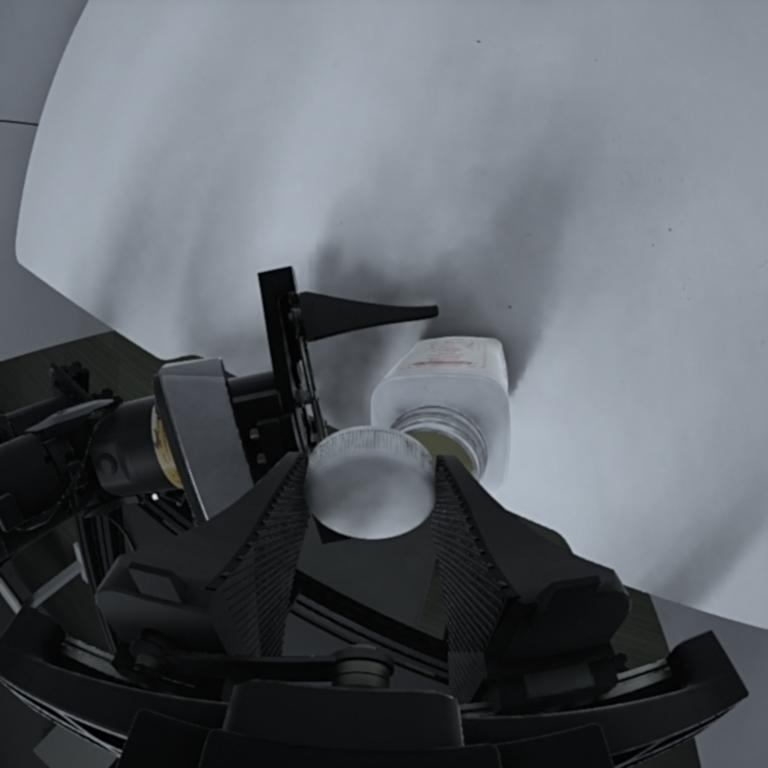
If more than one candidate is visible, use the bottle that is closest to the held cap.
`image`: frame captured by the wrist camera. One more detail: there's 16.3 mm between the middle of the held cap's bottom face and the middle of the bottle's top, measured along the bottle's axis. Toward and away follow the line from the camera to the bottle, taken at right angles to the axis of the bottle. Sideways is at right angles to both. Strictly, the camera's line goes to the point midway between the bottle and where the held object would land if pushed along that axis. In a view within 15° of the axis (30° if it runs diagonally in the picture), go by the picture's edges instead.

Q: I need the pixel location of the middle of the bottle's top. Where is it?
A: x=428, y=474

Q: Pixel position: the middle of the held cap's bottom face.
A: x=371, y=475

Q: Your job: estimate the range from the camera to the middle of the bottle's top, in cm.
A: 13.6 cm

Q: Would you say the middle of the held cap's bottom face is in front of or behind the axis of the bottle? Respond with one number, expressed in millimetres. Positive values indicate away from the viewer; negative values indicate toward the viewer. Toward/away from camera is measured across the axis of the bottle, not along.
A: 0

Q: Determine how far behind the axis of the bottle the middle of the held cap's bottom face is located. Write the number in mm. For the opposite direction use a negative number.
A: 0

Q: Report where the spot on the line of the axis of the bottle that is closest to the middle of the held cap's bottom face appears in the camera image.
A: x=419, y=499

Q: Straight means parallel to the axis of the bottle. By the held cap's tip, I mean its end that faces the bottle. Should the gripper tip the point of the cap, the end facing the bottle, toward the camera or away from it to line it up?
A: Away from it

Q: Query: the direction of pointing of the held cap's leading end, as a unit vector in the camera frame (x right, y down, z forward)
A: [0.00, -0.52, 0.85]

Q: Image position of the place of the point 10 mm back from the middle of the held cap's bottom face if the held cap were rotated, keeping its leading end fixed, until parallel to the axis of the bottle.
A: x=360, y=491

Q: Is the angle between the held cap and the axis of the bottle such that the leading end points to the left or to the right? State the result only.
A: Left

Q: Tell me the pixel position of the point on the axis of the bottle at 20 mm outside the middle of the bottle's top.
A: x=416, y=505

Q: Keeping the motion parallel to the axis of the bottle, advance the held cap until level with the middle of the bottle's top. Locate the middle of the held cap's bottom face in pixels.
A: x=385, y=452

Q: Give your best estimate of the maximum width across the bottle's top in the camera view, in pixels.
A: 101 px

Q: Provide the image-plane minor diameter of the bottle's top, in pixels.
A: 87 px

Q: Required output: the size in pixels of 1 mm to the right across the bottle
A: 2.8

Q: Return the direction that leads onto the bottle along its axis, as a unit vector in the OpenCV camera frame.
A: [0.27, -0.27, 0.92]
